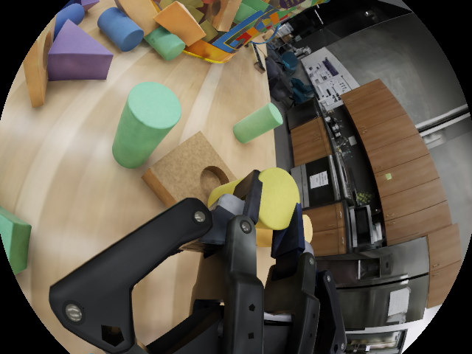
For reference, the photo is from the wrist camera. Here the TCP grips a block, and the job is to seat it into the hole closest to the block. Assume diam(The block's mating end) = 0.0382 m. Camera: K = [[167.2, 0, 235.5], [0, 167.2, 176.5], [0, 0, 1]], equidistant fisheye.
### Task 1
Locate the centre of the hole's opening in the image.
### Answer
(216, 184)
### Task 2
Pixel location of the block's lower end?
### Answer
(226, 204)
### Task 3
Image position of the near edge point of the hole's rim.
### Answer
(201, 188)
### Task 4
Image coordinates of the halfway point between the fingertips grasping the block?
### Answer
(269, 194)
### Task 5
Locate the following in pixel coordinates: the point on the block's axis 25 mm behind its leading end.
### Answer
(239, 203)
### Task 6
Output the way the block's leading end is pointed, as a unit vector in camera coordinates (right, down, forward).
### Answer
[-0.48, 0.19, 0.85]
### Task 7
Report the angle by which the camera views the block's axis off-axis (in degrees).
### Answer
26
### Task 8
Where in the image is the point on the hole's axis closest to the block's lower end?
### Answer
(221, 181)
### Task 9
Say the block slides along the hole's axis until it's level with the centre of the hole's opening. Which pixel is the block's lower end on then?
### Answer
(220, 206)
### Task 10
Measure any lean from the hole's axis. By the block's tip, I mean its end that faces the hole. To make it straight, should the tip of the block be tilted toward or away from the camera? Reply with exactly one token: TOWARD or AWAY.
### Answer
TOWARD
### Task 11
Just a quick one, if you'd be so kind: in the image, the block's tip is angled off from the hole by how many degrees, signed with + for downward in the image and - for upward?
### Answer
-2°
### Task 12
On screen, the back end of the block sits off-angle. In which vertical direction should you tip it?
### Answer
Up
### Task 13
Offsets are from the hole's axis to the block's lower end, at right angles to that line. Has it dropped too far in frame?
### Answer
Yes
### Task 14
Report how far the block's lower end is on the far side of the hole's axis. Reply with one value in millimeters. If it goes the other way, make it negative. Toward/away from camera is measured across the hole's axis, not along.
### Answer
-4
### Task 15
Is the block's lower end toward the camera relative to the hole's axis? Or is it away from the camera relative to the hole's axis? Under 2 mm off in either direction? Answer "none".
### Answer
toward
